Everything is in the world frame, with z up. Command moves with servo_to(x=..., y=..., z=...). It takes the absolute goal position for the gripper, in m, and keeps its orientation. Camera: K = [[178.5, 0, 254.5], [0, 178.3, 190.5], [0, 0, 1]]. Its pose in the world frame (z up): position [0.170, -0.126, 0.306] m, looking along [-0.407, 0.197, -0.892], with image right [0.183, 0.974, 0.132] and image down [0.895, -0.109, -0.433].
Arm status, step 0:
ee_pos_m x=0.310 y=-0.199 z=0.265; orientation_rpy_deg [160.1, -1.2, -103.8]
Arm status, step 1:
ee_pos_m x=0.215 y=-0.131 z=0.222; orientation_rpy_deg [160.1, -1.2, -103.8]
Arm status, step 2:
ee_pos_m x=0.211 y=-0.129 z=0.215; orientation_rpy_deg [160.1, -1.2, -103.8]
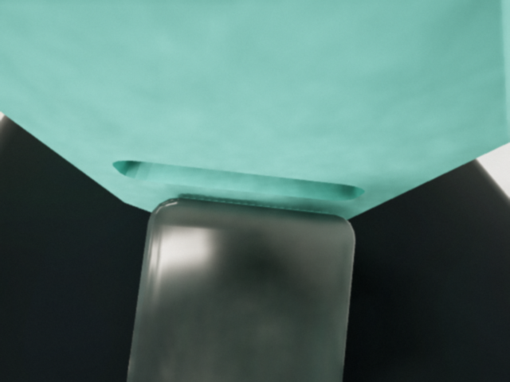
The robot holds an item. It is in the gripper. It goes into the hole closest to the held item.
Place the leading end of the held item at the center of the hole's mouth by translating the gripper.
servo_to(x=0.208, y=-0.134, z=0.225)
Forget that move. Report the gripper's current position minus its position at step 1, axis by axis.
x=-0.004 y=0.002 z=-0.007
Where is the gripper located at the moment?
x=0.211 y=-0.129 z=0.215
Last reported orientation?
[160.1, -1.2, -103.8]
